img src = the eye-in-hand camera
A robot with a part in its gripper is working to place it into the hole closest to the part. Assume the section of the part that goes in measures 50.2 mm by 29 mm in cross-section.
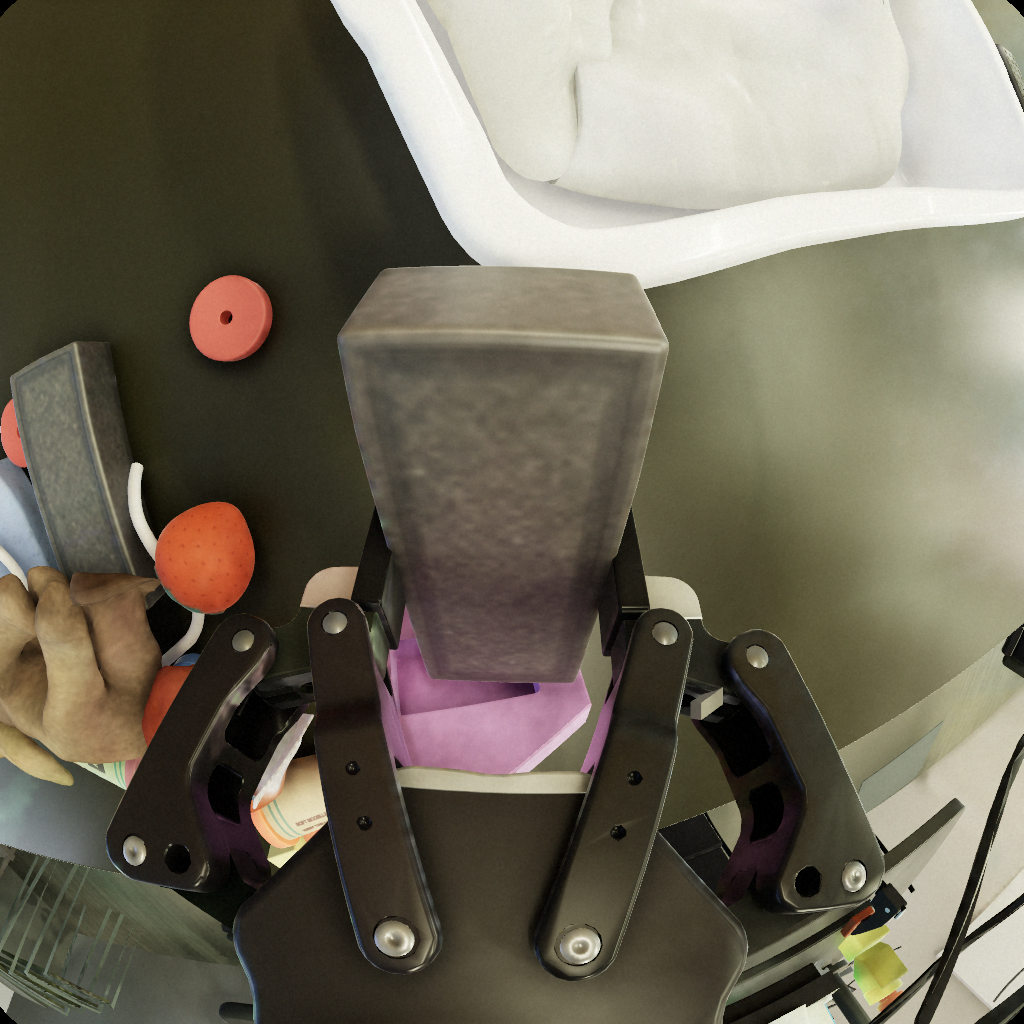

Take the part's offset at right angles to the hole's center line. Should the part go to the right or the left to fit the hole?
It should go to the left.
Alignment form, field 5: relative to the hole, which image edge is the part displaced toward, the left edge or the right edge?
Right edge
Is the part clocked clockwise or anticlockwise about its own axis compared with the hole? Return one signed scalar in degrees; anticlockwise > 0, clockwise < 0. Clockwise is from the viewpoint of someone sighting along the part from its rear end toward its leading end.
-13.0
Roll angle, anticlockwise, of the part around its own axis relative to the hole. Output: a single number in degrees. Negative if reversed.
-13.0
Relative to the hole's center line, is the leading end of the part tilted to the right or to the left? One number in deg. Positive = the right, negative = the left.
-0.4
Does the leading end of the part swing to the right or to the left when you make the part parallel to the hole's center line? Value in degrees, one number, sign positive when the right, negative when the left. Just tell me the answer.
0.4
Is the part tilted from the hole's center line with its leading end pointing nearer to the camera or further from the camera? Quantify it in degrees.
further, 3.5 deg
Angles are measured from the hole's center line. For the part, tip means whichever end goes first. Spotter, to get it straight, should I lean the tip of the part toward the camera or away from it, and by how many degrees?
Toward the camera, 3.5°
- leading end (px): (503, 646)
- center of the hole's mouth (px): (461, 667)
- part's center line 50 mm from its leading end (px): (503, 563)
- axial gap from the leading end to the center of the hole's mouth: 11.8 mm
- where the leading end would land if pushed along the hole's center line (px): (503, 661)
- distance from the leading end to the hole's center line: 15.9 mm
